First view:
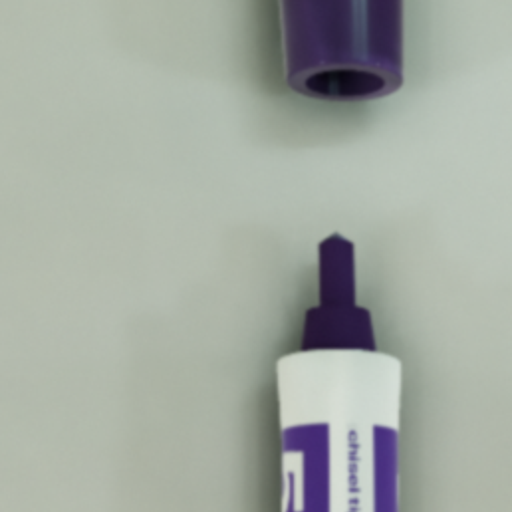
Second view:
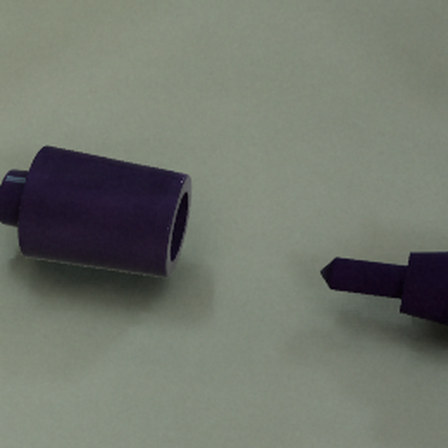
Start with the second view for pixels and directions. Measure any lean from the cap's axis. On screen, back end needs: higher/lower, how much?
Lower, 3°

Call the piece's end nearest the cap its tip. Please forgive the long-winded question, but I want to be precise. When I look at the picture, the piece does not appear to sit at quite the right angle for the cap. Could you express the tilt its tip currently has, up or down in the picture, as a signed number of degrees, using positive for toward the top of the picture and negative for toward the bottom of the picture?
-3°

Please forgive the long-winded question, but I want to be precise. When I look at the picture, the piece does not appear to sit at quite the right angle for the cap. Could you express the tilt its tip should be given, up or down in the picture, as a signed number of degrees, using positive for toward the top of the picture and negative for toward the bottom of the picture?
+3°

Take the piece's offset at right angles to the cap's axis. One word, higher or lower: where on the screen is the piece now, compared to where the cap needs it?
lower

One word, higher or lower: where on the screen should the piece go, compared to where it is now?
higher

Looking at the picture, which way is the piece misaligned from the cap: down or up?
Down
